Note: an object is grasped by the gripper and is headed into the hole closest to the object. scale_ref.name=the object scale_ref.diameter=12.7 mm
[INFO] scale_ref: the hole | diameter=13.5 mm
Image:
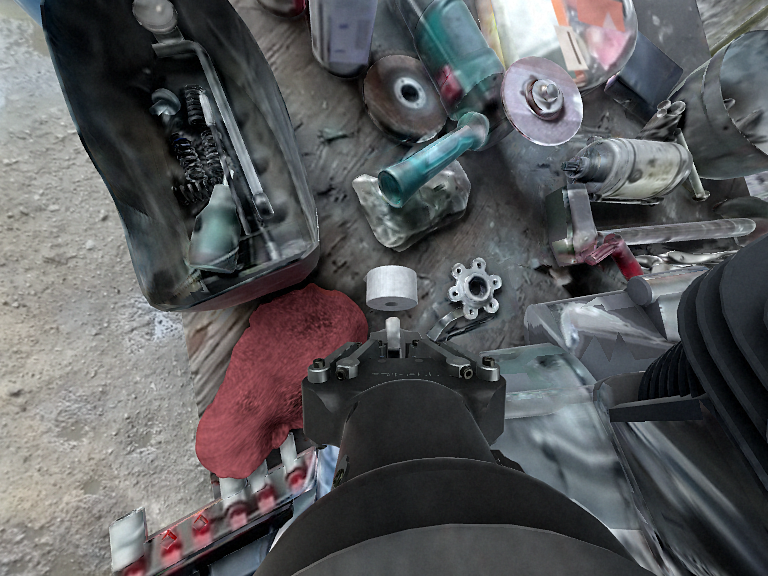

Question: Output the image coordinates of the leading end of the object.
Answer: [392, 318]

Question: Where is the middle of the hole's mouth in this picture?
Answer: [391, 304]

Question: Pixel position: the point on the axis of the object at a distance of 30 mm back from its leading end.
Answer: [393, 352]

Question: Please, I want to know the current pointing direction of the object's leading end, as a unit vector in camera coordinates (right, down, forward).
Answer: [-0.01, -0.91, 0.42]

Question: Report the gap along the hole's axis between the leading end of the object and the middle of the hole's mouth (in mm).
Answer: 14.5 mm

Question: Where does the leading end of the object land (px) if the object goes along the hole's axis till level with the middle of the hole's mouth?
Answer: [392, 303]

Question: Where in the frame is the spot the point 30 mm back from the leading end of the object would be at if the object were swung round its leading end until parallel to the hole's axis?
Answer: [392, 352]

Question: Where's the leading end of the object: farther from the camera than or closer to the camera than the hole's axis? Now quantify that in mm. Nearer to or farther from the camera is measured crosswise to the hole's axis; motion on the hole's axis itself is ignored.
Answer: Unclear from this view: somewhere between 11.0 mm closer and 3.0 mm farther. I'd look again from closer, or from another side.
